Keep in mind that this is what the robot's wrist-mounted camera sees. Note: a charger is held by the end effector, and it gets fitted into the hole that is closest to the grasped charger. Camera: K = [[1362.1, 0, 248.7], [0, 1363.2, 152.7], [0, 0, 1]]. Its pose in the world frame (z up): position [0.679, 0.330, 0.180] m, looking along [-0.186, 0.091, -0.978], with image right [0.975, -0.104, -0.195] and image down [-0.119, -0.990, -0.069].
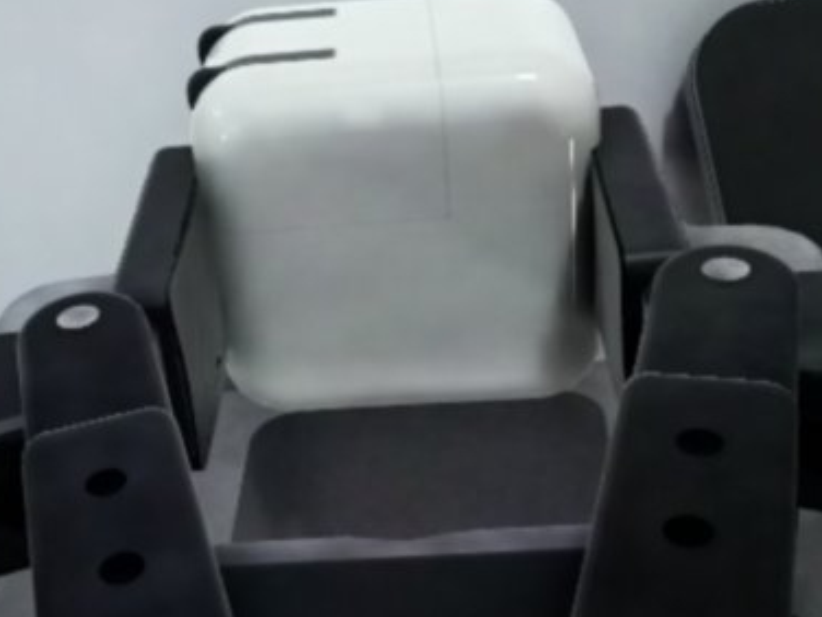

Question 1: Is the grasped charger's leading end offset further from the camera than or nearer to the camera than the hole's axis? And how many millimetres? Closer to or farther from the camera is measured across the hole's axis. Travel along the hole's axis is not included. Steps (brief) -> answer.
Leading end at (410, 353), hole at (422, 475)
Gap along the axis ≈ 12.4 mm
Pushed straight in, it lands at (423, 430)
Its miss has a component of 44.9 px further from the camera
Scale that way ≈ 4.91 px/mm
Offset = 44.9 / 4.91 = 9.1 mm
=> further, 9.1 mm
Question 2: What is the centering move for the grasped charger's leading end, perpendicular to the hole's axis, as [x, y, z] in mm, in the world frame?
[-0.1, -4.7, 7.9]
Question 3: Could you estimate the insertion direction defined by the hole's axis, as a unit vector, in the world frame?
[0.00, -0.86, -0.51]
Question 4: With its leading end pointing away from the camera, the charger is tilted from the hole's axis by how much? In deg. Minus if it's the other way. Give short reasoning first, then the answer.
Leading end at (410, 353)
30 mm back along its center line: (394, 146)
If it were straight, that would be at (375, 146)
The difference has a component of 2.4 px nearer to the camera
At about 3.64 px/mm, that's 2.4 / 3.64 = 0.7 mm
Its rear end leans asin(0.7 / 30) = 1° that way, so its leading end points further from the camera
=> 1
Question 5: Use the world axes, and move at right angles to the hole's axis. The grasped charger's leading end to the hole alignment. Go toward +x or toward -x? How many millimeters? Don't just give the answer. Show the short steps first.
Move to the right ≈ -1.1 mm, along [0.99, 0.06, -0.09]
Move further from the camera ≈ -9.1 mm, along [-0.11, 0.51, -0.85]
x: -1.1 × 0.99 + -9.1 × -0.11 = -0.1 mm
=> -x, 0.1 mm
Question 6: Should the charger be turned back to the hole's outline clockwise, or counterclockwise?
clockwise
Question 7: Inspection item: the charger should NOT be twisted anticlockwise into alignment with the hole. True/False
True
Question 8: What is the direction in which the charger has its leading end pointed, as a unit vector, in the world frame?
[-0.08, -0.85, -0.52]
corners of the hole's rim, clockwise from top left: (254, 415), (600, 387), (629, 550), (224, 573)
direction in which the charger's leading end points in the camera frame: [0.12, 0.89, 0.45]
